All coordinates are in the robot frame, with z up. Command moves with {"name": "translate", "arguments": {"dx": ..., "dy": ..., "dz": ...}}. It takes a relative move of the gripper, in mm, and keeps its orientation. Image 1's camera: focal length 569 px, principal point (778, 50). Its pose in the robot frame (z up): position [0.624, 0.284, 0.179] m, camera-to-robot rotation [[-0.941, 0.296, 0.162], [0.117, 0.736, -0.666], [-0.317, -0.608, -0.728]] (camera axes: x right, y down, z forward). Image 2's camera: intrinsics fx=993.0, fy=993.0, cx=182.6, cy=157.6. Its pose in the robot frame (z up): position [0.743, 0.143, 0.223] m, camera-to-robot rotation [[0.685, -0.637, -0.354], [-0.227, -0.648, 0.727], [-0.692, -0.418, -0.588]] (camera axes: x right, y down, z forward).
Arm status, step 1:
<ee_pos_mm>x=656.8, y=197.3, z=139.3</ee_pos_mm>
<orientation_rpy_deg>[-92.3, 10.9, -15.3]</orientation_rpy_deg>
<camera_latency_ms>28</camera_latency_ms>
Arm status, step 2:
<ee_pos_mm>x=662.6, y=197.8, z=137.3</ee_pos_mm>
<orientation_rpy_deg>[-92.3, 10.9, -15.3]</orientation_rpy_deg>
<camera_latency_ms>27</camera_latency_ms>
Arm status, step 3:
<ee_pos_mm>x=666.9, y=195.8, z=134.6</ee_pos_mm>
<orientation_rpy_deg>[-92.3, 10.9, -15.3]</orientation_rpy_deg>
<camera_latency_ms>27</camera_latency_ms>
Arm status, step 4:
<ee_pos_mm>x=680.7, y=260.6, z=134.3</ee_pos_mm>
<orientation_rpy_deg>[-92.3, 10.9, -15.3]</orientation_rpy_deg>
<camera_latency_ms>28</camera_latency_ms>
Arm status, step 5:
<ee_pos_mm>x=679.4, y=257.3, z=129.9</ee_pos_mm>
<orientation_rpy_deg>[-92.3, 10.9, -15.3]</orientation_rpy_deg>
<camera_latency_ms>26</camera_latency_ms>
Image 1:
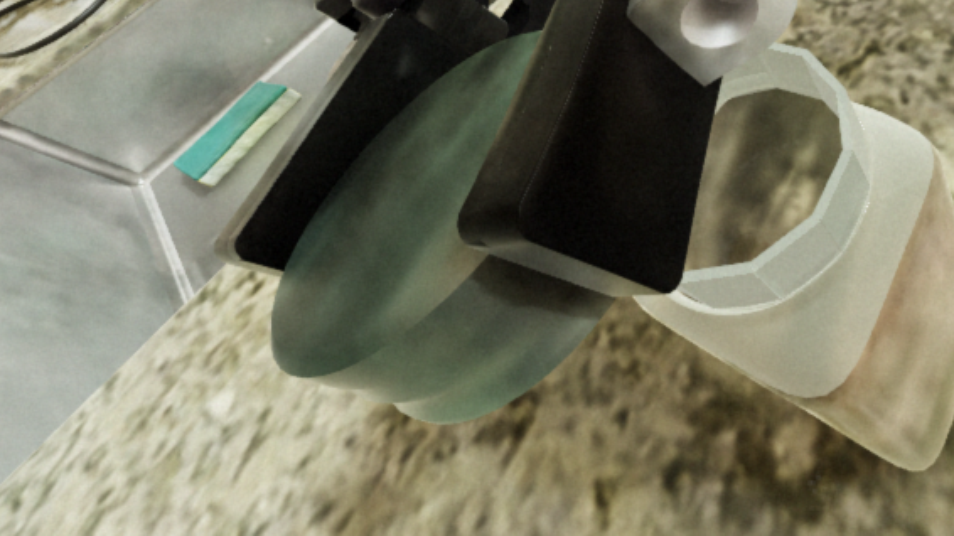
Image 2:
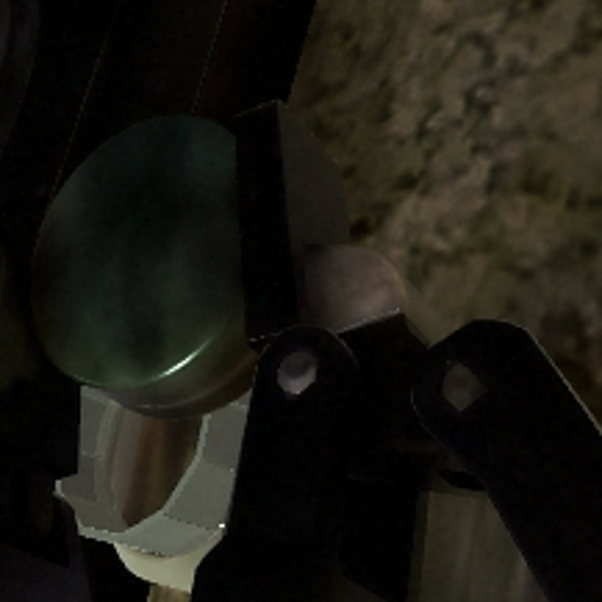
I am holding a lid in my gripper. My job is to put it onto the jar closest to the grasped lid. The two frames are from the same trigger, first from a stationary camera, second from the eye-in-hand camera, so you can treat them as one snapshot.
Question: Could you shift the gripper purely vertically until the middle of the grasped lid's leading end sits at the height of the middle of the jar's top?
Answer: {"name": "translate", "arguments": {"dx": 0.0, "dy": 0.0, "dz": -6.4}}
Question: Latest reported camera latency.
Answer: 26 ms
